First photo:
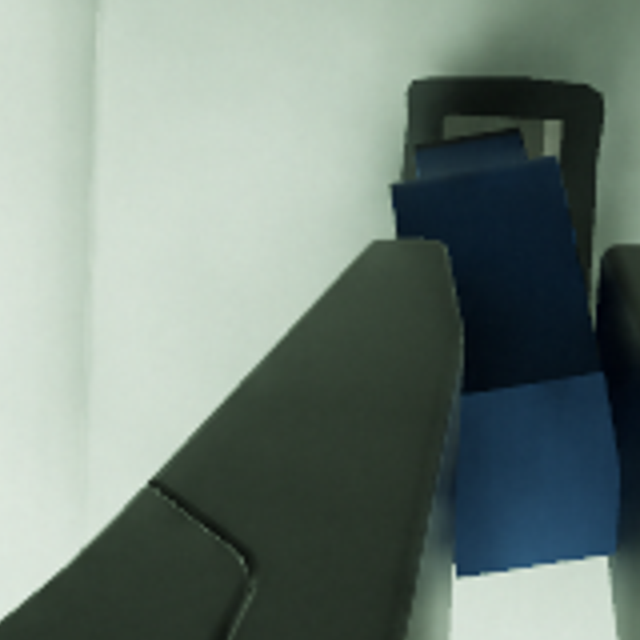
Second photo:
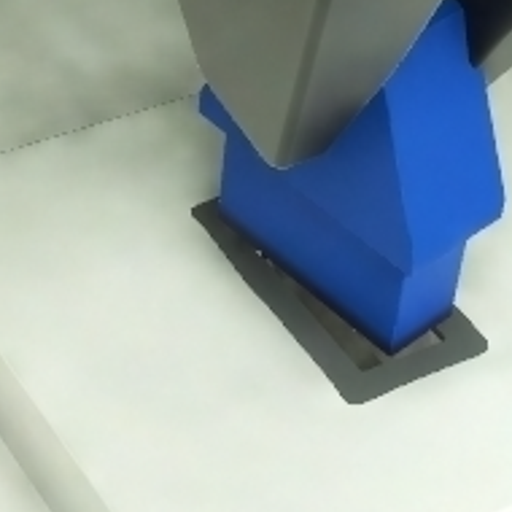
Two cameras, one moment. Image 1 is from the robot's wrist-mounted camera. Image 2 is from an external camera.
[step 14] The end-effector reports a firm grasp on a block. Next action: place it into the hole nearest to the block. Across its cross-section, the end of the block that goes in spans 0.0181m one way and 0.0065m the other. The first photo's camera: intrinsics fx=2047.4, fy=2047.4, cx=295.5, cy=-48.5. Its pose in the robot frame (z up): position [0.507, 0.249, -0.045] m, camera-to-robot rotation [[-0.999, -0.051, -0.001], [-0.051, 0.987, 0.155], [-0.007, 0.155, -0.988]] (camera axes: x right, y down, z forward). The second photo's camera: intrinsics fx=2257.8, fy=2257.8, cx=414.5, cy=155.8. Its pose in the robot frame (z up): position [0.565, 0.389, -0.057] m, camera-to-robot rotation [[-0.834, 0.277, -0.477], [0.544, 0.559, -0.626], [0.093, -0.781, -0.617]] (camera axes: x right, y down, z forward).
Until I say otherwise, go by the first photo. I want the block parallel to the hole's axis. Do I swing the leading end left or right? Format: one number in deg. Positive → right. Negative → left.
-2

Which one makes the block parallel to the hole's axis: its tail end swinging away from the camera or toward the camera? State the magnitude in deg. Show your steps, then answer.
If it were straight, the block would be seen about 19° from end-on
It's seen about 23° from end-on
Its tail end leans 23 - 19 = 4° away from the camera, so its leading end points toward the camera
Answer: 4 degrees toward

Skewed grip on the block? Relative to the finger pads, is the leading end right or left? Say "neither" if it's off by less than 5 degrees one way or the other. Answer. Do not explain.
neither

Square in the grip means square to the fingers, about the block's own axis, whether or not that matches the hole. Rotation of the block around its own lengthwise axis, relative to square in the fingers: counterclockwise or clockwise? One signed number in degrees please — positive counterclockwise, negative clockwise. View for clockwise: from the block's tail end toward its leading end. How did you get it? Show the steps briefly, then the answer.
Across its leading end, its midline runs from [438, 283] to [543, 265]
Square in the fingers, that would run from [437, 273] to [543, 275]
So it's rolled about 11° counterclockwise
Answer: 11

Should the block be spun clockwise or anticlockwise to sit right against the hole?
clockwise

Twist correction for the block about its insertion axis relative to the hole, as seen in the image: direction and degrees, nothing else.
clockwise 14°
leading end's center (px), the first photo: [490, 274]
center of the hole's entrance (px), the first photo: [493, 268]
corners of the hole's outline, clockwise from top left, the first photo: [442, 113], [565, 119], [543, 419], [423, 413]
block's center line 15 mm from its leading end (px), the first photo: [511, 381]
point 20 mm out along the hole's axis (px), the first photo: [527, 386]
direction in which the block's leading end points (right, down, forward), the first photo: [0.02, -0.23, 0.97]
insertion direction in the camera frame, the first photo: [0.01, -0.15, 0.99]
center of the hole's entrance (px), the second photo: [334, 276]
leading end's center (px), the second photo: [333, 265]
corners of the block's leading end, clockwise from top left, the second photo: [216, 217], [279, 180], [452, 315], [390, 357]
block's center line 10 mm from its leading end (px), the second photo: [347, 166]
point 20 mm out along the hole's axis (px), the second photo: [355, 57]
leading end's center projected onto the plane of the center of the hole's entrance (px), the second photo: [331, 277]
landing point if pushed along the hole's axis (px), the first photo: [489, 268]
